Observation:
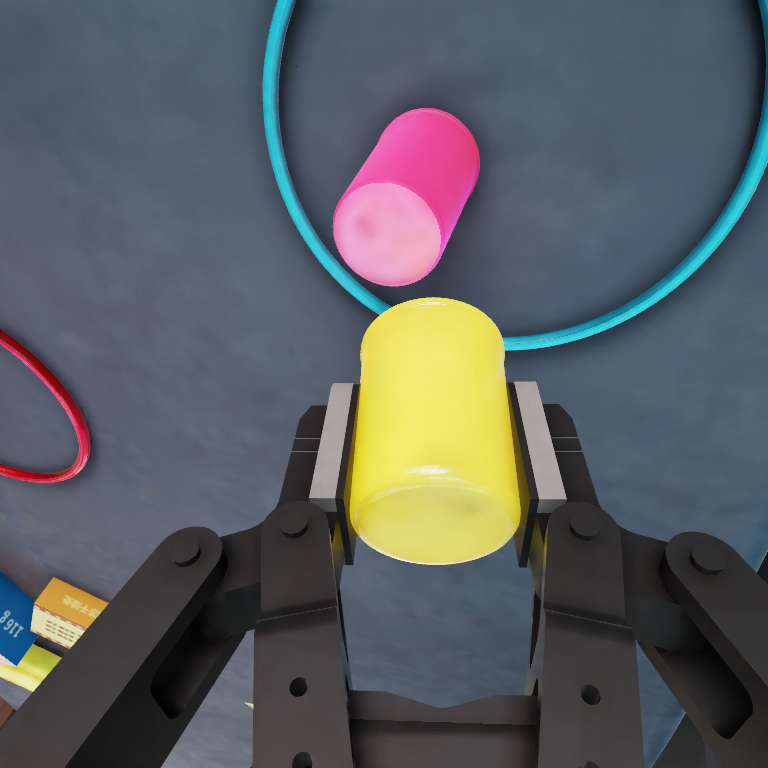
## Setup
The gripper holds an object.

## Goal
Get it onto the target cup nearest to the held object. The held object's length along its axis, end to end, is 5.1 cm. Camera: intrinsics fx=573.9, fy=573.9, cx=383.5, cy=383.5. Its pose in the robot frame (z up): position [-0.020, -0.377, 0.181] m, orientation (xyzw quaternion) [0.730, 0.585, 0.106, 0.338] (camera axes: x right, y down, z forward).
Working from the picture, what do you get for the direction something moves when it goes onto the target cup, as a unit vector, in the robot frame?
[0.00, 0.00, -1.00]

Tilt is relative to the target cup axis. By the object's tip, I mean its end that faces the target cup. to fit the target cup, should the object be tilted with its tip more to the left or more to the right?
right

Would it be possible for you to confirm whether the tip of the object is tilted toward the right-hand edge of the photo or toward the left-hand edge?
It is tilted toward the left-hand edge.

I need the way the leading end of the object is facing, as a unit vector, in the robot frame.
[-0.15, -0.15, -0.98]

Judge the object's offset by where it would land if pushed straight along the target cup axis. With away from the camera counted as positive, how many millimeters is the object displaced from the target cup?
22.6 mm

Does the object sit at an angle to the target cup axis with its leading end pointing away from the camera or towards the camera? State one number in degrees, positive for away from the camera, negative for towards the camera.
-2.3

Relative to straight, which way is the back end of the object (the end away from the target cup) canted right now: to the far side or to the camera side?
Far side

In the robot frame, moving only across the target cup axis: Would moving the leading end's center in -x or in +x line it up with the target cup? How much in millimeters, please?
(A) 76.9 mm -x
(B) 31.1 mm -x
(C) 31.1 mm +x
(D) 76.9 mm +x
B

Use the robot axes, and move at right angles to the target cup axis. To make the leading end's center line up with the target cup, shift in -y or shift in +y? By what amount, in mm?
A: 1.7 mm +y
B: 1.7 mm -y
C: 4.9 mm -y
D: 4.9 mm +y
C
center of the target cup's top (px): (385, 238)
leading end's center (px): (431, 354)
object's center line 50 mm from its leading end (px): (434, 522)
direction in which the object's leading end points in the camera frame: [0.05, -0.71, 0.70]
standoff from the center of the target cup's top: 6.3 mm
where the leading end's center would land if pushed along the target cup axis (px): (435, 341)
